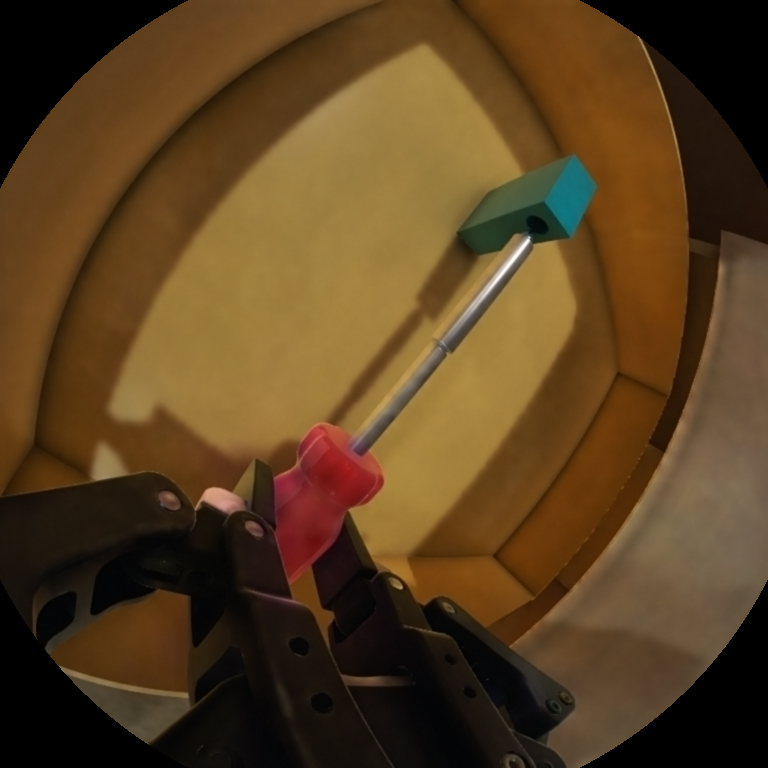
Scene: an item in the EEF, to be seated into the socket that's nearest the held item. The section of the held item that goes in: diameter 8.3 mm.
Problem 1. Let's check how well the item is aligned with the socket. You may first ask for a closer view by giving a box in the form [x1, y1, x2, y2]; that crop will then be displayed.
[470, 200, 570, 300]
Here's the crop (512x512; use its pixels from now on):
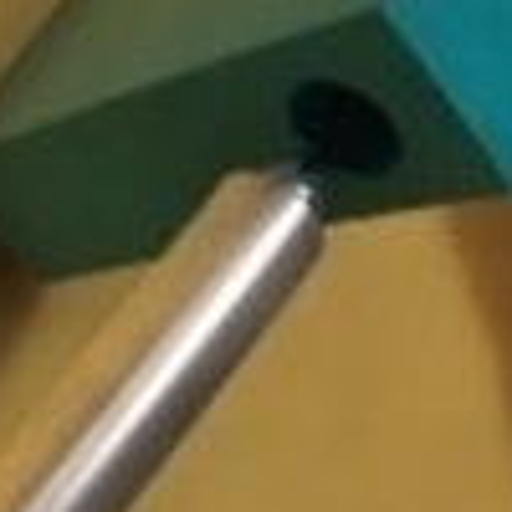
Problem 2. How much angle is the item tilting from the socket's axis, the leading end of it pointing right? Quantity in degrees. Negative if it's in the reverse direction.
4
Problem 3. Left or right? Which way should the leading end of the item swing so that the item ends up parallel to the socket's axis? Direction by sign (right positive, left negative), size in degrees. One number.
-4
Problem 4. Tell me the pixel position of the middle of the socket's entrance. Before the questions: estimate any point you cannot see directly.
[344, 129]
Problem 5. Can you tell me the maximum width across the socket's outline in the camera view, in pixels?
131 px
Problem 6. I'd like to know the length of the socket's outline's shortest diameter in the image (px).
77 px
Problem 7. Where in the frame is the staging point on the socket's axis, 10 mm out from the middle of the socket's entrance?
[287, 218]
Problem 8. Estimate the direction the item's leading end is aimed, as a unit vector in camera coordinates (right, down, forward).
[0.64, -0.77, -0.04]
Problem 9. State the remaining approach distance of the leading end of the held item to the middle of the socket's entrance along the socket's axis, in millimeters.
3.4 mm
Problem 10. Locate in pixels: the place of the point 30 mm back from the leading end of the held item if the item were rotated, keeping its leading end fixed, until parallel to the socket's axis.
[121, 463]
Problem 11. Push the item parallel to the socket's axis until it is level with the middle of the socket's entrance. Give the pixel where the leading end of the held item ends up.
[339, 127]
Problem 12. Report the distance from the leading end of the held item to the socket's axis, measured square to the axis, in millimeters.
0.4 mm
